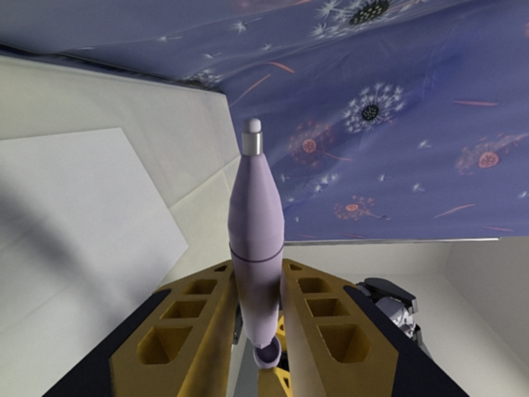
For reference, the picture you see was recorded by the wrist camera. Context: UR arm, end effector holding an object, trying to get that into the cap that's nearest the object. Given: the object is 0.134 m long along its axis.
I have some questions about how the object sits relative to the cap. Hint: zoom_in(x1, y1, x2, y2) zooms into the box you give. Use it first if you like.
zoom_in(210, 280, 310, 380)
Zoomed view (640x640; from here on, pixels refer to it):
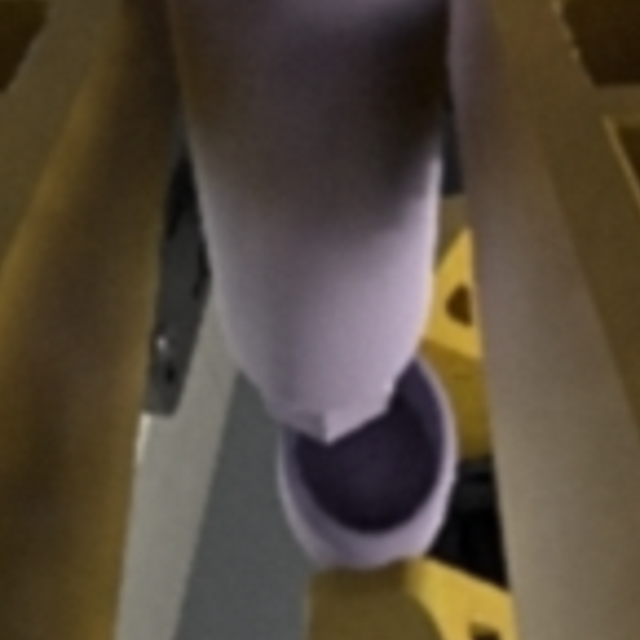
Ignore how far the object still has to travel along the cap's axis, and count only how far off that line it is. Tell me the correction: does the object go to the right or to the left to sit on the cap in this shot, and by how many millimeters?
To the right, 6 millimeters
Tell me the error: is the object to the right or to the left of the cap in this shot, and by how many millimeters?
To the left, 6 millimeters
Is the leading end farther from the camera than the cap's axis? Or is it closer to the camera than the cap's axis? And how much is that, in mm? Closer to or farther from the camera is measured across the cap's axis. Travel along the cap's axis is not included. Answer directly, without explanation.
2 mm closer
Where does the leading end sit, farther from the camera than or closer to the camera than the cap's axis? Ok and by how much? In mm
2 mm closer
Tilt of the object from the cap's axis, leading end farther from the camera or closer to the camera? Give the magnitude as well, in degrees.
1° farther
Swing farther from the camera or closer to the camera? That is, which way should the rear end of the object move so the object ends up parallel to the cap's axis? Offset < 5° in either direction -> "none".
none
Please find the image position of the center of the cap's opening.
[368, 431]
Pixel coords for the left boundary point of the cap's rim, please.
[293, 417]
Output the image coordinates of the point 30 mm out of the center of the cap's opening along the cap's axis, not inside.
[383, 323]
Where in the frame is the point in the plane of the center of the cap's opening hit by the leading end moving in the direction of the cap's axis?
[319, 440]
